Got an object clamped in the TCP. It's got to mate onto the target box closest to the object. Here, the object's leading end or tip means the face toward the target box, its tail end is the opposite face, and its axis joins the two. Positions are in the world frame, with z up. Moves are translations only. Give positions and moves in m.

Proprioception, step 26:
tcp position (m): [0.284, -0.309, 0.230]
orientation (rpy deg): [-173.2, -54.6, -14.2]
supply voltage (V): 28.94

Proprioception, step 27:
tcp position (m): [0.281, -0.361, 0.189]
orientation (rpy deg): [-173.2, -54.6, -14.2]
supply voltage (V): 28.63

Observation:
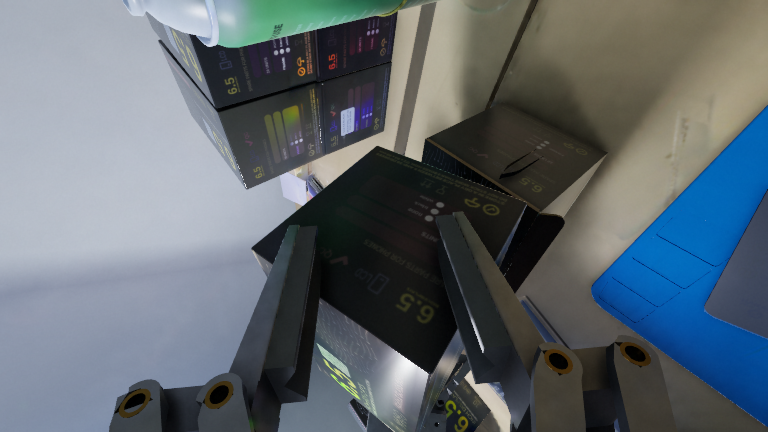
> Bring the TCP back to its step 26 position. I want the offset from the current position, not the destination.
[0.003, 0.052, 0.041]
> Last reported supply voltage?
28.63 V
